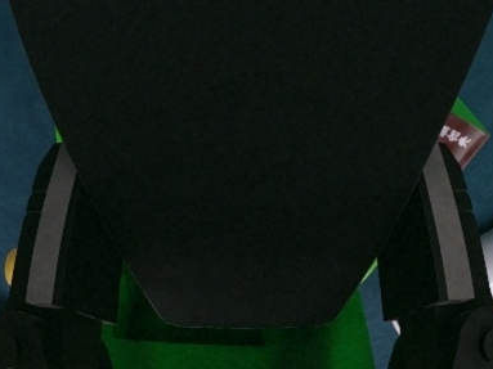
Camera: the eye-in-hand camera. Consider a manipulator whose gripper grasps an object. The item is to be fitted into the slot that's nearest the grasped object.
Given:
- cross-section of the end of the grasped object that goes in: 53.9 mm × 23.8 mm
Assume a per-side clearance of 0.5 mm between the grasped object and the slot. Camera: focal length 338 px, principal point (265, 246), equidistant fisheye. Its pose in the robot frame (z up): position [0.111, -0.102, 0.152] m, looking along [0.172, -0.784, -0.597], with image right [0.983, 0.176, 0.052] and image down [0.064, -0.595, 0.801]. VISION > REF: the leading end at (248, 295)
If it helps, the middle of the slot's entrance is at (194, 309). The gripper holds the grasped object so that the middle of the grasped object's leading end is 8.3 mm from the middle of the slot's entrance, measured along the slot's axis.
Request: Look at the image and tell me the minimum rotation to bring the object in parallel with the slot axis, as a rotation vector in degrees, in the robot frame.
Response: [-4, 0, -8]
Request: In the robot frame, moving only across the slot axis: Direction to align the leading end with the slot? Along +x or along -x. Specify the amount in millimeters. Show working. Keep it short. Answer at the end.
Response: Move right ≈ -17.0 mm, along [0.99, 0.00, 0.11]
Move farther from the camera ≈ -3.9 mm, along [0.11, 0.00, -0.99]
x: -17.0 × 0.99 + -3.9 × 0.11 = -17.3 mm
=> 17.3 mm -x
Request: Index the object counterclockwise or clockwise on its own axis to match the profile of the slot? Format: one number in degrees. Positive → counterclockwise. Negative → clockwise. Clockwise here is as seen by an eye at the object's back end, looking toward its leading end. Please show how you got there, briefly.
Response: Across its leading end, its midline runs from (181, 295) to (316, 294)
Matched to the slot, that would run from (181, 296) to (316, 293)
So it's rolled about 1° clockwise
=> 1
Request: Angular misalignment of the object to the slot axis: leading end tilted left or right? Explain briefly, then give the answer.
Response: Leading end at (248, 295)
50 mm back along its center line: (248, 188)
If it were straight, that would be at (282, 178)
The difference has a component of 32.7 px left
At about 4.94 px/mm, that's 32.7 / 4.94 = 6.6 mm
Its back end leans asin(6.6 / 50) = 8° that way, so its leading end points right
=> Right
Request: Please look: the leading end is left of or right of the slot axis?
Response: Right
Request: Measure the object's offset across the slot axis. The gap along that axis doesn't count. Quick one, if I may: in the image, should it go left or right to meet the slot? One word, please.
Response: left
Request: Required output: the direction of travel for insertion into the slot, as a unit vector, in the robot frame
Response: [0.00, -1.00, 0.00]
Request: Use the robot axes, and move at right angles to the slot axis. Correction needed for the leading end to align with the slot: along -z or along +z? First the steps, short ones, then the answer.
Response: Move right ≈ -17.0 mm, along [0.99, 0.00, 0.11]
Move farther from the camera ≈ -3.9 mm, along [0.11, 0.00, -0.99]
z: -17.0 × 0.11 + -3.9 × -0.99 = 2.0 mm
=> +z
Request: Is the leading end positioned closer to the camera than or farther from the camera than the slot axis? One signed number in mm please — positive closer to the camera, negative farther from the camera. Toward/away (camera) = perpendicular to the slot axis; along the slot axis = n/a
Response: -3.9
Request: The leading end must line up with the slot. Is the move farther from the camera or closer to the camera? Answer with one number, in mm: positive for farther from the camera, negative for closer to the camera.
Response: -3.9
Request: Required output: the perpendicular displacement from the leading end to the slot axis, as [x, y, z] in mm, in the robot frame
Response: [-17.4, 0.0, 1.9]
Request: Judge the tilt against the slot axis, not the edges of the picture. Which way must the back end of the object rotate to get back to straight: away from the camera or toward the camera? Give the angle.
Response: Away from the camera, 5°
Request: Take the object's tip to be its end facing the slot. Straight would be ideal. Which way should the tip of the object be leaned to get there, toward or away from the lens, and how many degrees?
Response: Toward the lens, 5°
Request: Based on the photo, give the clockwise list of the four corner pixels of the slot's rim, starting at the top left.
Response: (121, 273), (272, 282), (276, 346), (110, 337)
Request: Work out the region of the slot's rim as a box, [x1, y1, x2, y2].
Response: [110, 273, 276, 346]
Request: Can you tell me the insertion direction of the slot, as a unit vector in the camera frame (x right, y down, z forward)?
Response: [-0.18, 0.60, 0.78]
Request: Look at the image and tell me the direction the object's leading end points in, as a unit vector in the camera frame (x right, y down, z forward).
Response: [-0.04, 0.55, 0.84]
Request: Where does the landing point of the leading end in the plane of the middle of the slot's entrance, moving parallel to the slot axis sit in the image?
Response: (245, 307)
